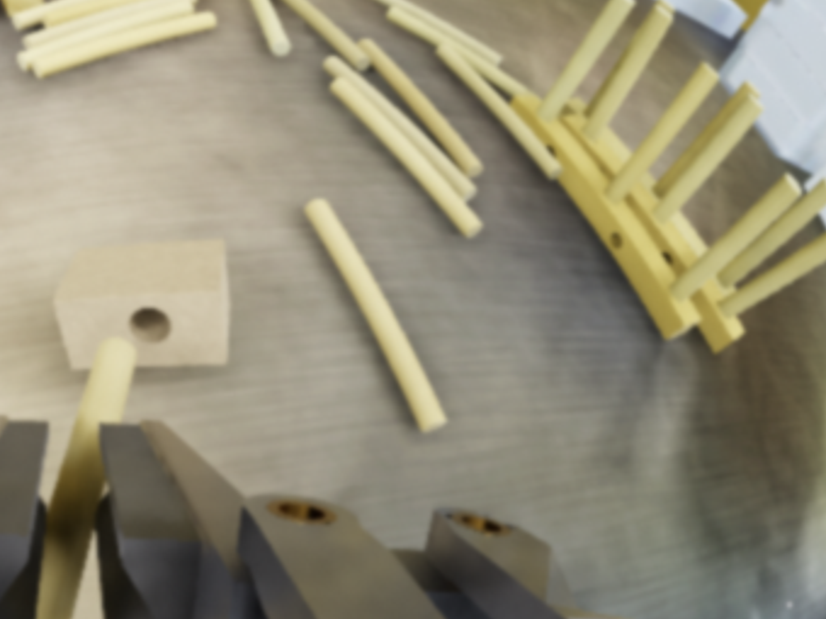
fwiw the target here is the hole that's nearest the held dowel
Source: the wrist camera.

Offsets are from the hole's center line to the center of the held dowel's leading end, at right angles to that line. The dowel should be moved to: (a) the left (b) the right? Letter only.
b
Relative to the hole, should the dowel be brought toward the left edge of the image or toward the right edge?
It should be brought toward the right edge.
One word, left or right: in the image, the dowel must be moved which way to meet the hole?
right
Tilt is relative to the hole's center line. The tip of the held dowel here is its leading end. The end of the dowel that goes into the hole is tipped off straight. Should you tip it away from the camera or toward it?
away
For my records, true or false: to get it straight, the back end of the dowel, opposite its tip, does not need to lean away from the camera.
True
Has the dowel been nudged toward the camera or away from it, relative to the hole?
Toward it
